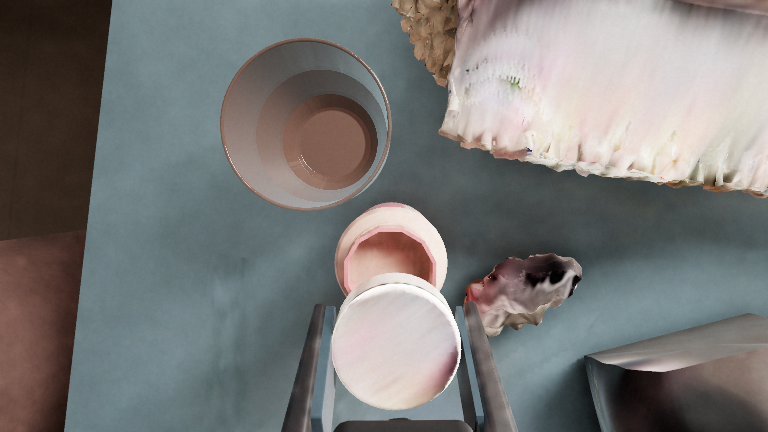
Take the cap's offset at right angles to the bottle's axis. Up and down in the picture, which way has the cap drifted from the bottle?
Down
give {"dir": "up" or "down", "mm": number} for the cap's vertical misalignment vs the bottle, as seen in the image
{"dir": "down", "mm": 17.4}
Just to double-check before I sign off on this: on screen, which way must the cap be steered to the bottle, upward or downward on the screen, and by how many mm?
Upward, 17.4 mm
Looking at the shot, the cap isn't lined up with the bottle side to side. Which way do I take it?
Left
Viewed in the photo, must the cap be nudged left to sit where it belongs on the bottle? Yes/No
Yes
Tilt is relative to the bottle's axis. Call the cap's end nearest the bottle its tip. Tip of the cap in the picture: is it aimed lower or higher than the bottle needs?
higher
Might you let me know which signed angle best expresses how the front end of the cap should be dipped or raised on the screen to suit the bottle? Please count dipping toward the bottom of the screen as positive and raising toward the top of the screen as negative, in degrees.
+4°
